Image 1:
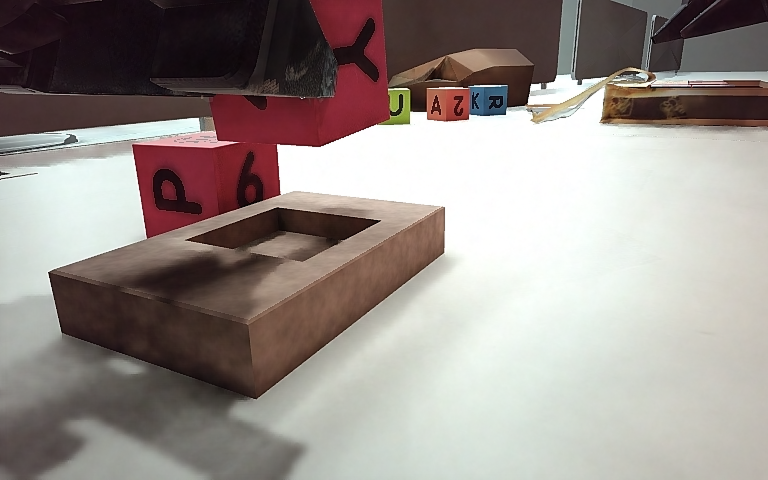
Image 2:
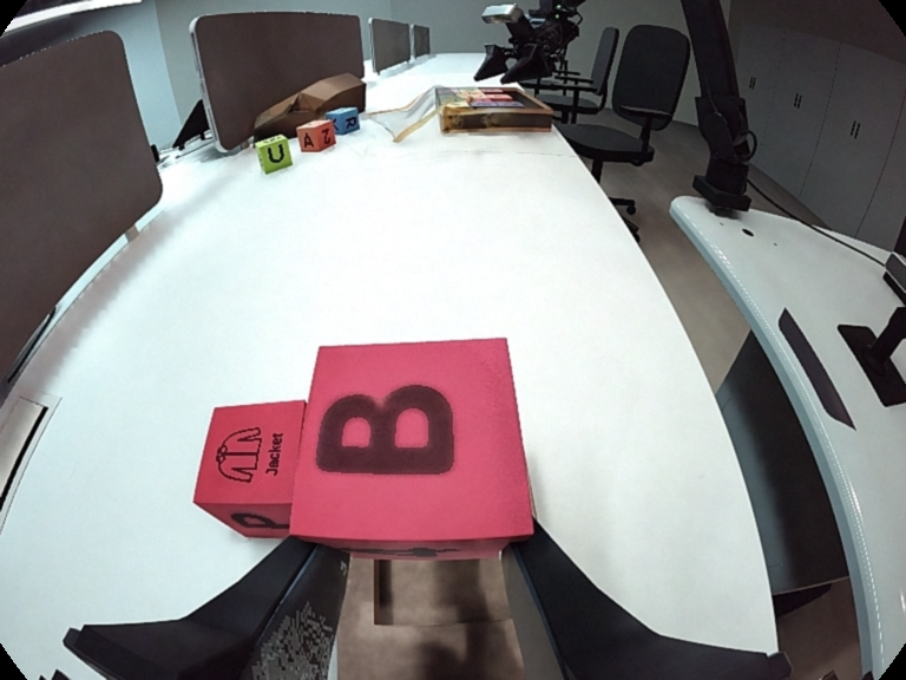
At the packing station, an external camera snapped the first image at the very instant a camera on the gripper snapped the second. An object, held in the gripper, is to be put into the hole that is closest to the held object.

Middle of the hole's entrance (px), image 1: (287, 229)
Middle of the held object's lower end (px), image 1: (306, 130)
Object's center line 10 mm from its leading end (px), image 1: (303, 105)
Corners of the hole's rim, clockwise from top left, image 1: (183, 240), (277, 207), (382, 220), (302, 261)
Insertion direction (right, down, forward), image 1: [0.02, 0.95, 0.31]
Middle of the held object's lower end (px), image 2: (427, 488)
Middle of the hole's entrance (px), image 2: (440, 560)
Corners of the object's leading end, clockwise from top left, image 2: (360, 424), (495, 420), (507, 556), (351, 558)
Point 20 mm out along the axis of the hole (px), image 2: (437, 550)
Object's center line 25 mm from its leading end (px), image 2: (419, 465)
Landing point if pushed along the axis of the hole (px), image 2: (435, 519)
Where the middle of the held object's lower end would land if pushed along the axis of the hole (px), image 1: (312, 218)
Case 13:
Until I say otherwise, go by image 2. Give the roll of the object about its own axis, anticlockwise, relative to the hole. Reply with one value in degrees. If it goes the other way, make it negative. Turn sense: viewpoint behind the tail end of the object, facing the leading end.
-2.1
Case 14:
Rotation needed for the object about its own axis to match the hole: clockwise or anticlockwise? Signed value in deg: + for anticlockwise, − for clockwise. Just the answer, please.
+2.1
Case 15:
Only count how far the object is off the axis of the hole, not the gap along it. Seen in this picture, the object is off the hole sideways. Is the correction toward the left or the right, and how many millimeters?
Toward the right, 3 mm
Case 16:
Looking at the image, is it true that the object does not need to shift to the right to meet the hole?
No
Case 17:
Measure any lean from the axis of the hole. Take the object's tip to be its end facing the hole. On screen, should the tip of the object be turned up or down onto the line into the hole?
down
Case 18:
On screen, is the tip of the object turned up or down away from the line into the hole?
up
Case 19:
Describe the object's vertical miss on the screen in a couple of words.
Too far up
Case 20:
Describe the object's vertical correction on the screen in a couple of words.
Move it down
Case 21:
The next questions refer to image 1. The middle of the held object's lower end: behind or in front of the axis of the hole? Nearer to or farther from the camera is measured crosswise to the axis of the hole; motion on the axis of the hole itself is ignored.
Behind
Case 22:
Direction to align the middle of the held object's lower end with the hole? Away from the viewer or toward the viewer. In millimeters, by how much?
15 mm toward
